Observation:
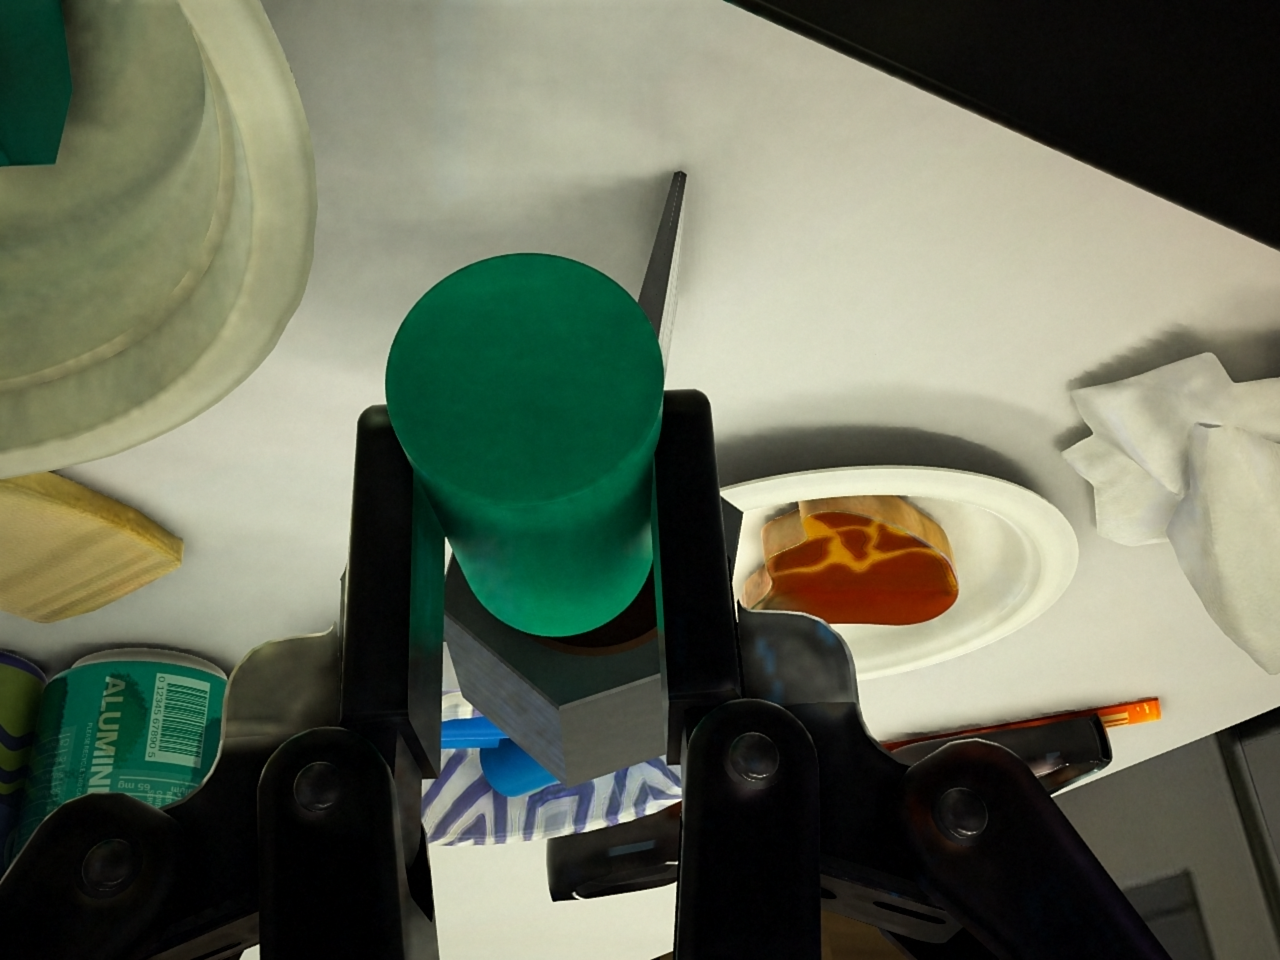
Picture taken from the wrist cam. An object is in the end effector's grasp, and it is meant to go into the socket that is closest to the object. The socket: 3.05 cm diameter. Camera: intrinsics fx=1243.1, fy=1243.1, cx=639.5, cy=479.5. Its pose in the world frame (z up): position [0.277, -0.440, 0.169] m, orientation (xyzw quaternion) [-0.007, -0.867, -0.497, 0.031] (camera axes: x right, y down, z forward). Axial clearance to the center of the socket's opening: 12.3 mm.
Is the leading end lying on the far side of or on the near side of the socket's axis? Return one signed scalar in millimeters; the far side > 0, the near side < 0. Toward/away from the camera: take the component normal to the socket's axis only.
-3.5
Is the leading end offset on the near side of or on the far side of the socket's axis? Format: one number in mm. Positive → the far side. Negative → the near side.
-3.5
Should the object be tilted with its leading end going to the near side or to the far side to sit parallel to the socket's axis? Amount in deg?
Near side, 11 degrees
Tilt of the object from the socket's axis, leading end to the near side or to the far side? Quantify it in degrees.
Far side, 11 degrees
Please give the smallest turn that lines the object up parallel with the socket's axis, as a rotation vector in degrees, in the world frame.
[11, 0, -1]
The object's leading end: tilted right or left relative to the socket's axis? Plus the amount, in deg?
Right, 1 degree
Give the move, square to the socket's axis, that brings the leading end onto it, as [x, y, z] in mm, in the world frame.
[-5.2, 0.0, -3.6]
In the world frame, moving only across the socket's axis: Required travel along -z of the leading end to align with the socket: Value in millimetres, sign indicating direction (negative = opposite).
3.6
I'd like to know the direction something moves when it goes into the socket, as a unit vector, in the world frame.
[0.00, 1.00, 0.00]
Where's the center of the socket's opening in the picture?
[593, 556]
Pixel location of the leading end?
[557, 542]
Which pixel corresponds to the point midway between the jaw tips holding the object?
[538, 432]
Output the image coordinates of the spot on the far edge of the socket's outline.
[588, 472]
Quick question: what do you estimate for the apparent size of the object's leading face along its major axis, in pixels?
194 px
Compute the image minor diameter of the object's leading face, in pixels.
184 px
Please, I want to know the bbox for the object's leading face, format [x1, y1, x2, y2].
[460, 451, 654, 637]
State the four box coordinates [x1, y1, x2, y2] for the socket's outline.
[495, 473, 690, 646]
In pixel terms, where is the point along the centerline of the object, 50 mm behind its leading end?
[531, 409]
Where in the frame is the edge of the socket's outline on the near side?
[599, 647]
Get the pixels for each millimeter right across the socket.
6.4
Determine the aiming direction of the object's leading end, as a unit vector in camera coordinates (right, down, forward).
[-0.01, 0.33, 0.94]
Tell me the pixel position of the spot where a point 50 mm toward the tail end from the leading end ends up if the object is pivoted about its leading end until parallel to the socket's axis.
[540, 334]
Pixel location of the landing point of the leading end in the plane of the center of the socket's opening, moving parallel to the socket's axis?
[560, 578]
